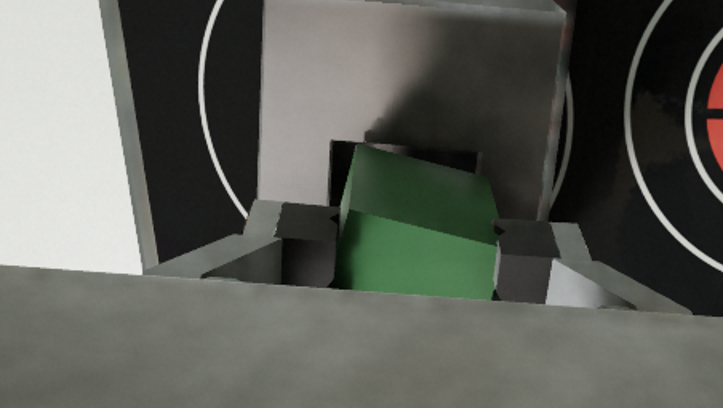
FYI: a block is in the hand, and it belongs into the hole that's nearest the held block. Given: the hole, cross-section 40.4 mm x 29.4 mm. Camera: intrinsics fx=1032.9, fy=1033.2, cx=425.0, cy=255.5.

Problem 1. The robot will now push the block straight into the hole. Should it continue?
No. Roll the block 10.5 degrees counterclockwise, as seen from its rear end. Then slide it straight in.

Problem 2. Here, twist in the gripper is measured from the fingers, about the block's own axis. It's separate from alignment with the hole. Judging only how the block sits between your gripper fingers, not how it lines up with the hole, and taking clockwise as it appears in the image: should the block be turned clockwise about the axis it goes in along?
No

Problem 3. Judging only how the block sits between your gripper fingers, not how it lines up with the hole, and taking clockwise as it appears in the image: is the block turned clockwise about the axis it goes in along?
Yes
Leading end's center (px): (397, 247)
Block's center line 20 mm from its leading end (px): (398, 288)
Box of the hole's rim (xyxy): [319, 139, 482, 341]
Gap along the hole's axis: 1 mm
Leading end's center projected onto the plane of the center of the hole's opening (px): (397, 245)
